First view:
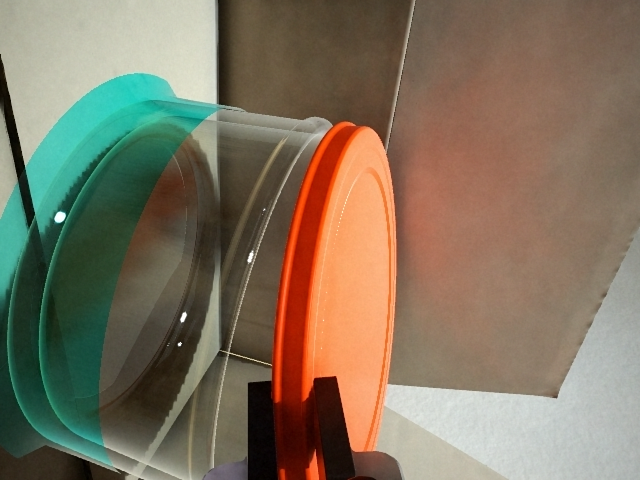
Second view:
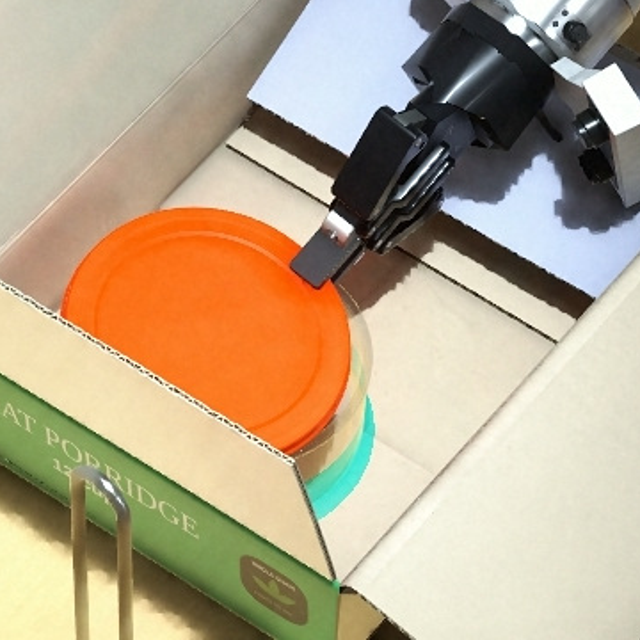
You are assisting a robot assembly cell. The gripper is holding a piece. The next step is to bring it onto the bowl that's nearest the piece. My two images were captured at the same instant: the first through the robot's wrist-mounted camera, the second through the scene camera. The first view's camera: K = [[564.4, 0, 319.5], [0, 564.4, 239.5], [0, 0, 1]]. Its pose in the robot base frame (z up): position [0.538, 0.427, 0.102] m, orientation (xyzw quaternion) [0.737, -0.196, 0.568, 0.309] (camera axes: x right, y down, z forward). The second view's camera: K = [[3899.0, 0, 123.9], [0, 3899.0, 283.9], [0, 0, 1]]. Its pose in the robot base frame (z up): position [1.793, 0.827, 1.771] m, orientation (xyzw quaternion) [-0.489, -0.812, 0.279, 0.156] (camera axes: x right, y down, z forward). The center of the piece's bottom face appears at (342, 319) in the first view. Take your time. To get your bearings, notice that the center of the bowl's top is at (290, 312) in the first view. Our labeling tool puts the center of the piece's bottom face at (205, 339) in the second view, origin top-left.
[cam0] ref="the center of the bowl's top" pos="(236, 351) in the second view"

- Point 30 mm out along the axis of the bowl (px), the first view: (365, 332)
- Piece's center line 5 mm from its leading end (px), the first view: (354, 320)
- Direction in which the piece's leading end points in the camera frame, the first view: [-0.96, -0.05, 0.29]
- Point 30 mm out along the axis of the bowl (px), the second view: (236, 318)
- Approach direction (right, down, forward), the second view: [0.02, 0.61, 0.80]
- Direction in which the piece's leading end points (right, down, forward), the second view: [-0.16, 0.49, 0.86]
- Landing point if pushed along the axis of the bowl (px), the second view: (205, 360)
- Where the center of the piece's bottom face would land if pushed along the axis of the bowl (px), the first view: (299, 307)
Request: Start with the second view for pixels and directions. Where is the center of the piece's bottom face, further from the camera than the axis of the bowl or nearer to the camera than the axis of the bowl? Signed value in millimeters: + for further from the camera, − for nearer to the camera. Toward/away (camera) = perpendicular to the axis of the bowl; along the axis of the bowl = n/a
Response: -6.0
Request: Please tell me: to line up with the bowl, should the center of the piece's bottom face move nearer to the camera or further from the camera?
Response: Further
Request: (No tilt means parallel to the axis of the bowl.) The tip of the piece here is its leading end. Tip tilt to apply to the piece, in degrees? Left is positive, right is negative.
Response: -10°
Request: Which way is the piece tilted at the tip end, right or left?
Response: Left
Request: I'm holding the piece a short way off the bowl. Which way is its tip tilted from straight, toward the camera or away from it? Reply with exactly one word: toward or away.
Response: away
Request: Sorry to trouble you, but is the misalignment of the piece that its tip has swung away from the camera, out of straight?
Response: Yes
